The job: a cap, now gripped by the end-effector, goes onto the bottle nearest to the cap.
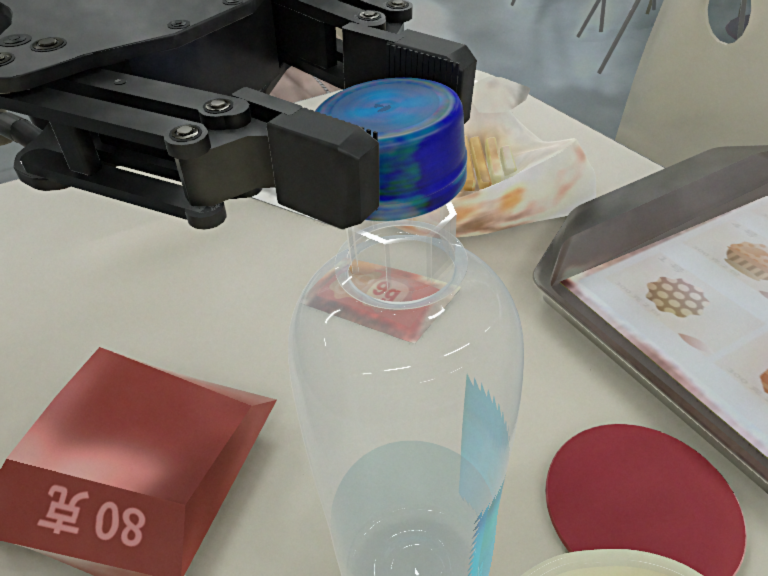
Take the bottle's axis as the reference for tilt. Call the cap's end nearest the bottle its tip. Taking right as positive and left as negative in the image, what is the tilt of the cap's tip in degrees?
4°
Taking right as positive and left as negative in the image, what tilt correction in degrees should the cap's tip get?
-4°
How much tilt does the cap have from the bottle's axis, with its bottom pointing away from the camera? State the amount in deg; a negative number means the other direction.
-1
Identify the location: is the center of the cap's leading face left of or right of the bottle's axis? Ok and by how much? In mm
0.6 mm left
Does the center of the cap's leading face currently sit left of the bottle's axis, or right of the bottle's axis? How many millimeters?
0.6 mm left
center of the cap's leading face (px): [394, 180]
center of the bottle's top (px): [398, 208]
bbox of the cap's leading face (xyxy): [323, 145, 466, 222]
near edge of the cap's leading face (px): [396, 222]
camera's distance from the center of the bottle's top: 13.6 cm
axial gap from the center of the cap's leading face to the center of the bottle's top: 7.5 mm
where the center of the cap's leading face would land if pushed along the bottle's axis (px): [395, 208]
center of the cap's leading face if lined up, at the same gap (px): [397, 180]
